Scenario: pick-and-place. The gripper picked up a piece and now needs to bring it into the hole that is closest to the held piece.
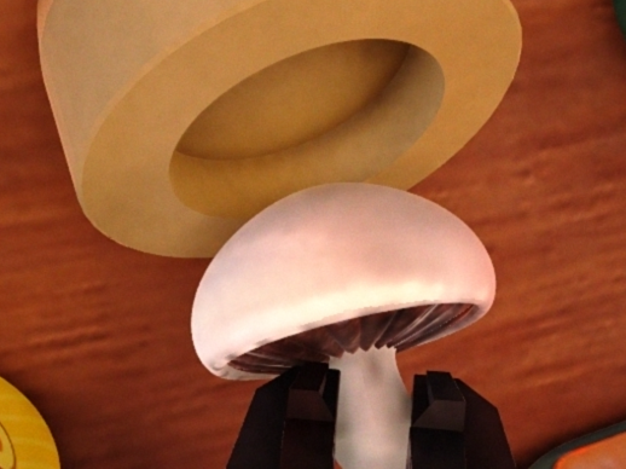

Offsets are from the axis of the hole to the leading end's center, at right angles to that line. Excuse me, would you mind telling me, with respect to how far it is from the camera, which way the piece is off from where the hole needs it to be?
Too far from the camera

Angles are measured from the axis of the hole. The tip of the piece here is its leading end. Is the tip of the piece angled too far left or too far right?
Too far right

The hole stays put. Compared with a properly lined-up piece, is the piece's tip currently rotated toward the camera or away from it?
The tip is rotated 7° toward the camera.

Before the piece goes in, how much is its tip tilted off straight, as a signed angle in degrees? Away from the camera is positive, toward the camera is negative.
-7°

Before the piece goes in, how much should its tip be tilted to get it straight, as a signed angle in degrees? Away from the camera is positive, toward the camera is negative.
+7°
